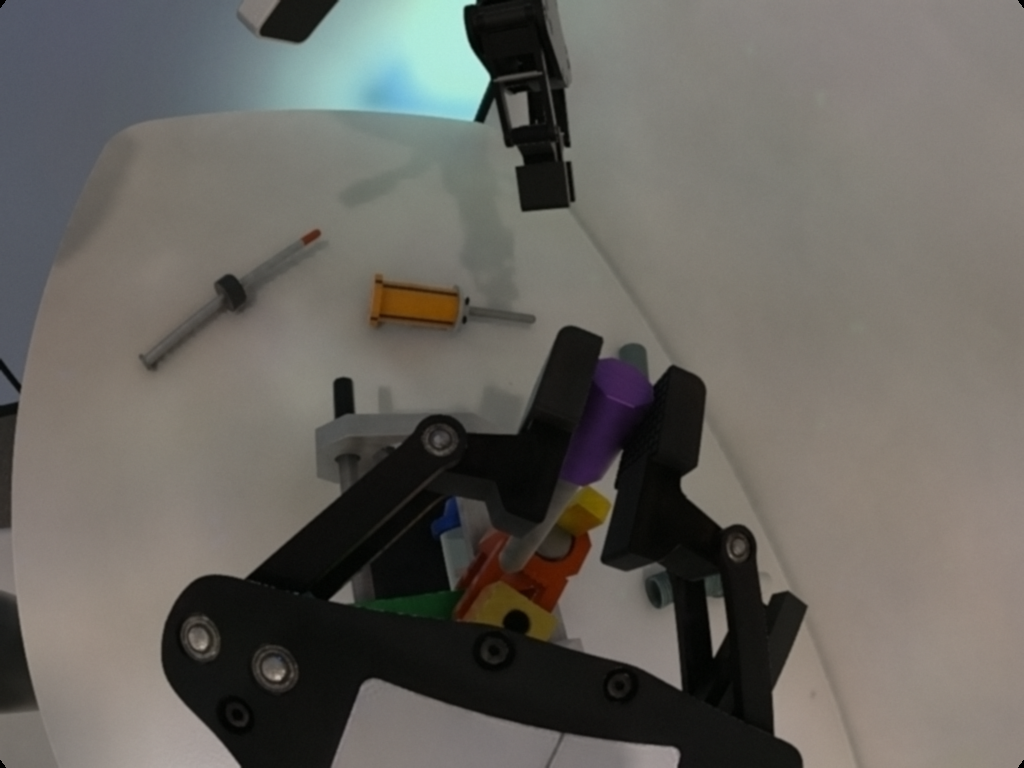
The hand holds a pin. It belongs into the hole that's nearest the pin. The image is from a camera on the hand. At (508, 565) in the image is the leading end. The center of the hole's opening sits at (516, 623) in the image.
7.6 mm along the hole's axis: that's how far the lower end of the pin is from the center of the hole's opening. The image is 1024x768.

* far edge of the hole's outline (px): (529, 619)
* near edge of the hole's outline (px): (504, 627)
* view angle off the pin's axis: 30.2°
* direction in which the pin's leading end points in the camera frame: [-0.28, 0.73, 0.62]
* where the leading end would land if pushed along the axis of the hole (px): (499, 569)
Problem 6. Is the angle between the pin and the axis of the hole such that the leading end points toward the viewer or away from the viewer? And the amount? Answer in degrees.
away, 0.1°
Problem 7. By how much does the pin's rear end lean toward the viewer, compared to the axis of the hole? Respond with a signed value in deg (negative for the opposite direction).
0.1
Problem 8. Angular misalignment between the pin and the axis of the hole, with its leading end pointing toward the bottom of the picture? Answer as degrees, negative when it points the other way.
15.3
